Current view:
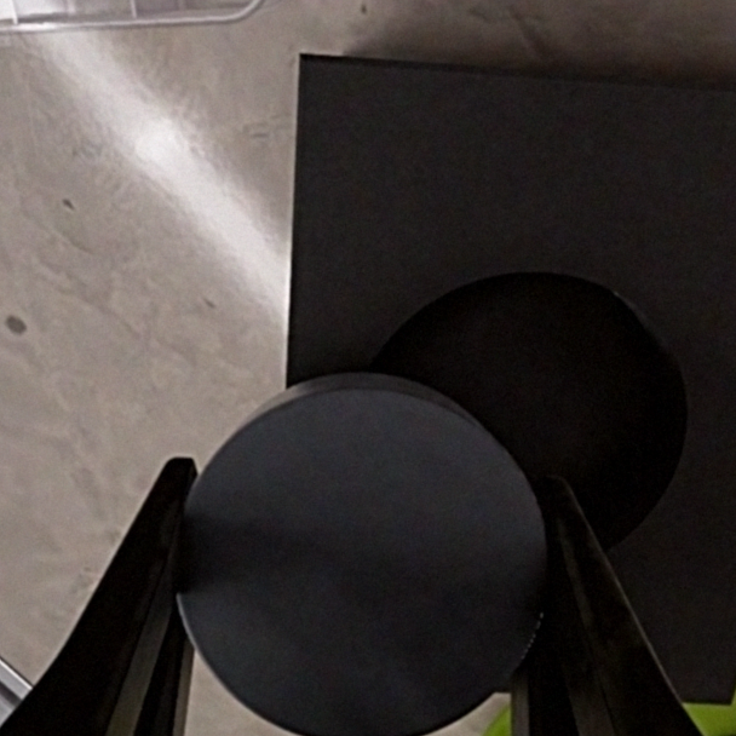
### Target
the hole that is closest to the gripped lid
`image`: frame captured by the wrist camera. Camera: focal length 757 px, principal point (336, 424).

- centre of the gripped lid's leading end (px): (359, 533)
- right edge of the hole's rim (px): (685, 393)
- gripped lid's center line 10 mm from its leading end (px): (359, 555)
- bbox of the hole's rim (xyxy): [351, 272, 686, 581]
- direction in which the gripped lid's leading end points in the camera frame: [0.02, -0.16, 0.99]
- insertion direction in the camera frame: [0.00, -0.37, 0.93]
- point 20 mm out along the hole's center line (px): (548, 494)
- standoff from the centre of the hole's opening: 14.5 mm
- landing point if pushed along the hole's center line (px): (357, 490)
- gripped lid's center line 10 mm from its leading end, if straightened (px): (360, 569)

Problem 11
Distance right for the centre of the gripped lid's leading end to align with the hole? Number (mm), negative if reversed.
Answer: 28.0

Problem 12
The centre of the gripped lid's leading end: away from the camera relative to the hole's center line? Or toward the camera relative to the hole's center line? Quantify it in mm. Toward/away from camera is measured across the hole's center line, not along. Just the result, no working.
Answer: away, 1.4 mm

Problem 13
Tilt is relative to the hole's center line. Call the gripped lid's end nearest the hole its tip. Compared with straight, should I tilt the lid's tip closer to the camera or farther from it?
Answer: Closer to the camera.

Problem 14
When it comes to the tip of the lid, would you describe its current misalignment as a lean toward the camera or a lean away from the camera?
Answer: Away

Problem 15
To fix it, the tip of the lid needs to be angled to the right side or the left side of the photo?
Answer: It needs to be angled to the right side.
